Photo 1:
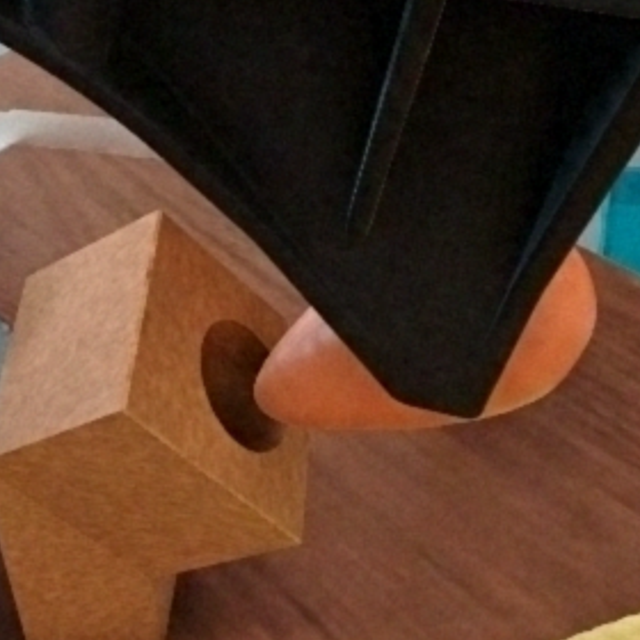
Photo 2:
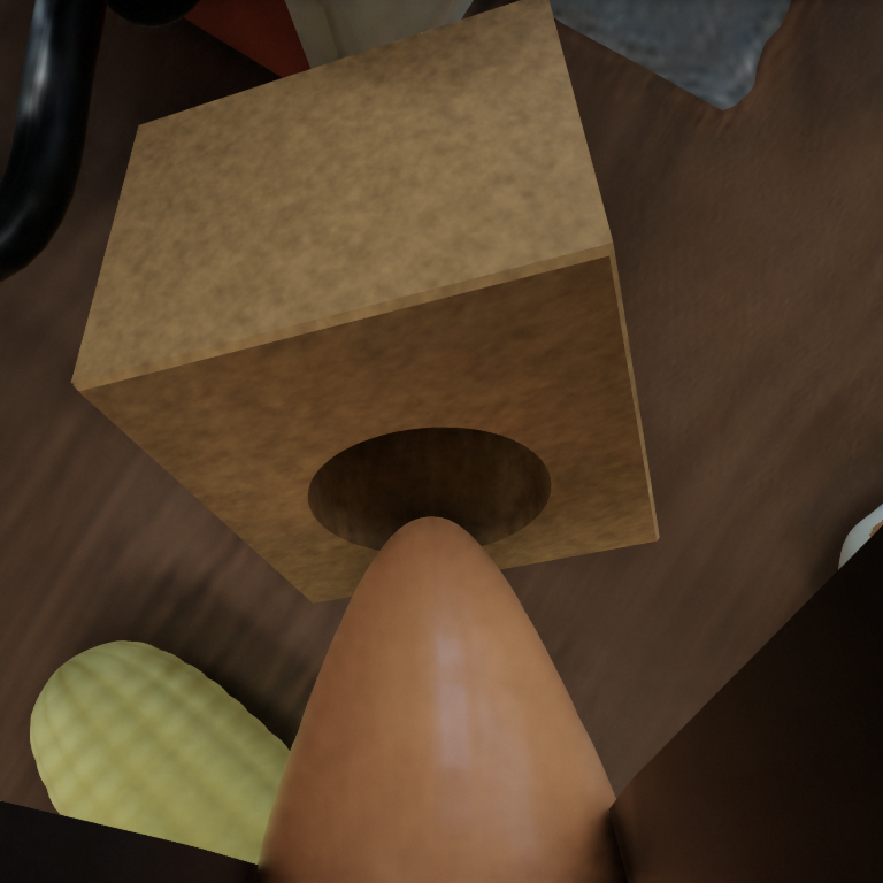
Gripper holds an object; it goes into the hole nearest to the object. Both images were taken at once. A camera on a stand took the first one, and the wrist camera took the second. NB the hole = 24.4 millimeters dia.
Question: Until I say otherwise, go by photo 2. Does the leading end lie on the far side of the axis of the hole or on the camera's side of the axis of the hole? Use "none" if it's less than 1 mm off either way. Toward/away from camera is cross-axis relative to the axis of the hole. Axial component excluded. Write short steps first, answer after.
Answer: Photo 2: leading end at (429, 524), hole at (431, 498)
Photo 1: leading end at (261, 400), hole at (245, 385)
Let g be the gap along the axis, d the offset away from photo 2's camera, and s the offset to the right in photo 2
s ≈ -0.3 mm
In photo 2 it looks 2.7 mm out along the axis: 0.86 g + 0.51 d = 2.7
In photo 1 it looks 3.5 mm across the axis (down is positive): 0.86 d - 0.52 s = 3.5
Solving: g = 0.8 mm, d = 3.9 mm
Final answer: Far side

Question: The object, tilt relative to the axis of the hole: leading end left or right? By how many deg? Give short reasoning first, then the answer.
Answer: Leading end at (429, 524)
30 mm back along its center line: (446, 839)
If it were straight, that would be at (447, 844)
The difference has a component of 1.1 px left
At about 12.29 px/mm, that's 1.1 / 12.29 = 0.1 mm
Its tail end leans asin(0.1 / 30) = 0° that way
Final answer: 0 degrees

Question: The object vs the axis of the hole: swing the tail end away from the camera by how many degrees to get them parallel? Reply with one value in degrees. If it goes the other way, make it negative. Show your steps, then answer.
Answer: Leading end at (429, 524)
30 mm back along its center line: (446, 839)
If it were straight, that would be at (447, 844)
The difference has a component of 4.1 px towards the camera
At about 1.97 px/mm, that's 4.1 / 1.97 = 2.1 mm
Its tail end leans asin(2.1 / 30) = 4° that way, so its leading end points away from the camera
Final answer: 4

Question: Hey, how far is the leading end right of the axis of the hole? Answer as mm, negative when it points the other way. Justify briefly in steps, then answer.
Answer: Leading end at (429, 524), hole at (431, 498)
Gap along the axis ≈ 0.8 mm
Pushed straight in, it lands at (429, 517)
Its miss has a component of 3.3 px left
Scale that way ≈ 9.78 px/mm
Offset = 3.3 / 9.78 = 0.3 mm
Final answer: -0.3

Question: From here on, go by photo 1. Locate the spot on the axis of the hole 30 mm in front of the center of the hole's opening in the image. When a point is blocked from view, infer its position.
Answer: (398, 330)

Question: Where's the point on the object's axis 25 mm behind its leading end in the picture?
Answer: (381, 350)

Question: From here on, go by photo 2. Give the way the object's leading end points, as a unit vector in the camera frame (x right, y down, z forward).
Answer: [-0.05, -0.78, 0.63]

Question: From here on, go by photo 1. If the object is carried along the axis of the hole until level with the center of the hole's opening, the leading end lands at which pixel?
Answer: (257, 402)
